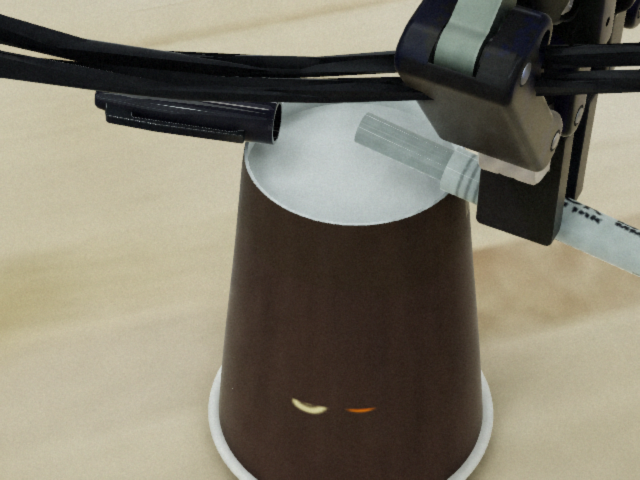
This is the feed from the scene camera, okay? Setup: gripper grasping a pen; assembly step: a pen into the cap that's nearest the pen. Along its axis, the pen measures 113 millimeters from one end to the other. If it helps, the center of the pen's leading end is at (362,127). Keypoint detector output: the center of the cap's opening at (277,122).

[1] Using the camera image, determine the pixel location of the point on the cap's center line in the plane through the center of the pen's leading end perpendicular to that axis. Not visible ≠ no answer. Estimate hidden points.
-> (362,134)
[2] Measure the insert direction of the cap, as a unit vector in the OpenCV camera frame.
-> [-0.98, -0.15, 0.14]
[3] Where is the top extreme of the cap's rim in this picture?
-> (280,103)
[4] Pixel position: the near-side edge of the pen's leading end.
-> (358,126)
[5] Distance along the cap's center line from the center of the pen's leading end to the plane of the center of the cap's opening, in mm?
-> 23.6 mm
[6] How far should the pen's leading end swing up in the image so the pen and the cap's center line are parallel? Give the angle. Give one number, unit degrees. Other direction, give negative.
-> -16
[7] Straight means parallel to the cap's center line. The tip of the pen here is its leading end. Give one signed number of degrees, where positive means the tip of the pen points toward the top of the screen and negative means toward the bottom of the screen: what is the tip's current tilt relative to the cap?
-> 16
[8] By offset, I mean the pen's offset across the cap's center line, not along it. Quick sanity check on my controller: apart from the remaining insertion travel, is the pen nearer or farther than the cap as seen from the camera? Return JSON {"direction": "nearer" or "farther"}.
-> {"direction": "nearer"}
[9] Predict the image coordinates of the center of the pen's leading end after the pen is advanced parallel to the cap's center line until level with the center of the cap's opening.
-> (276,114)
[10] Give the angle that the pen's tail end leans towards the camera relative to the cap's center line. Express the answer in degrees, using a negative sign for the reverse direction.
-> 7
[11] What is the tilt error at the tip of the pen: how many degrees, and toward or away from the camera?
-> 7° away from the camera
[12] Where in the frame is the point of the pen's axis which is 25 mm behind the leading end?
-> (445,164)
